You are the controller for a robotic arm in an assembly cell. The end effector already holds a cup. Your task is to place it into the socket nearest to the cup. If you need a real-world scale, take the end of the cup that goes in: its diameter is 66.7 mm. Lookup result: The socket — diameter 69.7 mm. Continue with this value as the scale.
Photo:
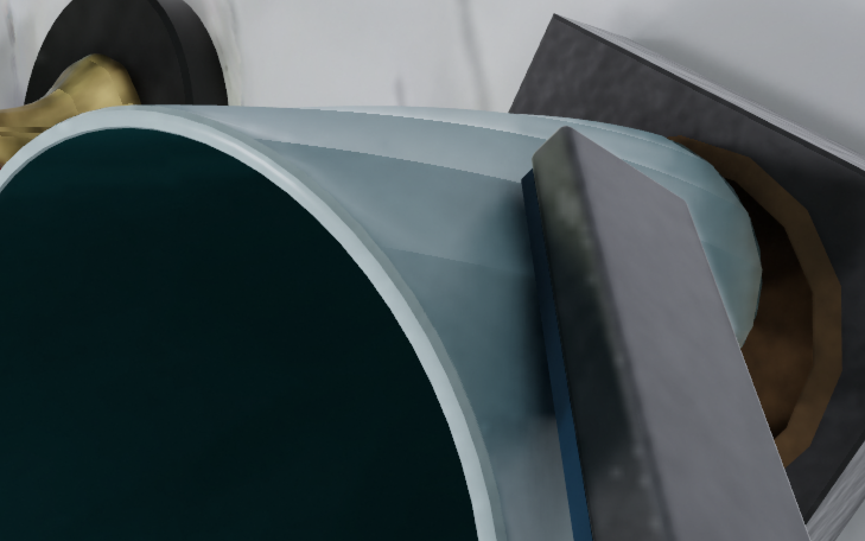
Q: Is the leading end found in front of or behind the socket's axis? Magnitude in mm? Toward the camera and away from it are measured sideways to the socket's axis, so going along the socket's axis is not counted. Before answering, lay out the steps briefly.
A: Leading end at [618, 269], socket at [648, 325]
Gap along the axis ≈ 7.3 mm
Pushed straight in, it lands at [636, 269]
Its miss has a component of 11.1 px away from the viewer
Scale that way ≈ 4.21 px/mm
Offset = 11.1 / 4.21 = 2.6 mm
Final answer: Behind, 2.6 mm

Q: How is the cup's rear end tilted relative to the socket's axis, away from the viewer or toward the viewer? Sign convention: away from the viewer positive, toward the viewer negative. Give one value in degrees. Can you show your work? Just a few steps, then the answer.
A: Leading end at [618, 269]
50 mm back along its center line: [503, 326]
If it were straight, that would be at [466, 266]
The difference has a component of 29.7 px toward the viewer
At about 4.6 px/mm, that's 29.7 / 4.6 = 6.5 mm
Its rear end leans asin(6.5 / 50) = 7° that way, so its leading end points away from the viewer
Final answer: -7

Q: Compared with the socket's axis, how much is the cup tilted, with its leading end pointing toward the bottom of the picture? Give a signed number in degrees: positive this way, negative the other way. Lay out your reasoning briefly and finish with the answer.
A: Leading end at [618, 269]
50 mm back along its center line: [503, 326]
If it were straight, that would be at [466, 266]
The difference has a component of 60.7 px toward the bottom of the picture
At about 5.82 px/mm, that's 60.7 / 5.82 = 10.4 mm
Its rear end leans asin(10.4 / 50) = 12° that way, so its leading end points toward the top of the picture
Final answer: -12
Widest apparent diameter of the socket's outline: 328 px
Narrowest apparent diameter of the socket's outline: 295 px
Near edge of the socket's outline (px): [816, 324]
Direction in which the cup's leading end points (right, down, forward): [0.58, -0.21, 0.79]
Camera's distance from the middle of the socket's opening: 21.9 cm
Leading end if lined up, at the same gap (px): [631, 326]
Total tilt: 14°
